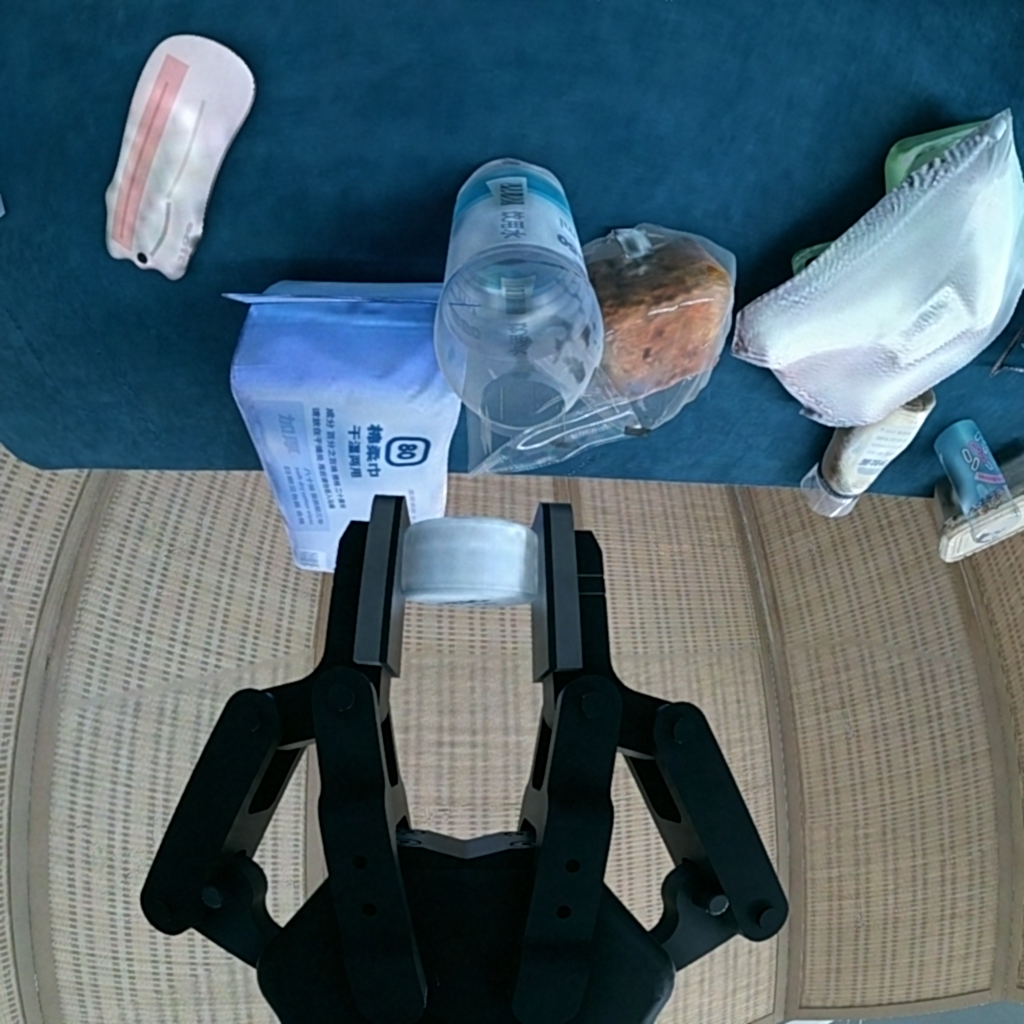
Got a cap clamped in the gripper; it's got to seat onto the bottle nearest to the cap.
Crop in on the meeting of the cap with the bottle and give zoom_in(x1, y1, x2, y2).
zoom_in(300, 290, 680, 670)
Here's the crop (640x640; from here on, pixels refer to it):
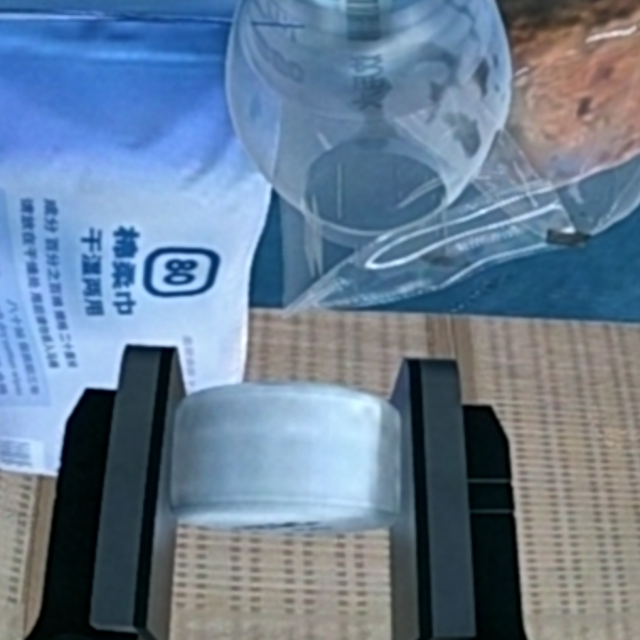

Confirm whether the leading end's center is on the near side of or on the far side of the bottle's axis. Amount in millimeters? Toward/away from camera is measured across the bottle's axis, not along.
Near side, 10 mm

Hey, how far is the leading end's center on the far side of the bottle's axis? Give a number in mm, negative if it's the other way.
-10

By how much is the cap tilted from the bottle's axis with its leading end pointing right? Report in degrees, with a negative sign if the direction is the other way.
2

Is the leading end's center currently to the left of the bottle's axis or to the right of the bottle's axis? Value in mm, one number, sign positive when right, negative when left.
-14

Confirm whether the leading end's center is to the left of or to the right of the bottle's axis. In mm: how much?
Left, 14 mm

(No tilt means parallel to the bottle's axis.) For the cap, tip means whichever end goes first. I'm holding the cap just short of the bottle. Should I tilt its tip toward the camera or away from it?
Away from the camera.
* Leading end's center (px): (287, 407)
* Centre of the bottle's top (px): (378, 258)
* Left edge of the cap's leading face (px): (178, 405)
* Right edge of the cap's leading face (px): (399, 409)
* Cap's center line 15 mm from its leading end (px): (284, 517)
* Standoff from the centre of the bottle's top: 34 mm
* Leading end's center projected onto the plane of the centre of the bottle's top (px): (291, 220)
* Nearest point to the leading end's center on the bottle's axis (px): (387, 438)
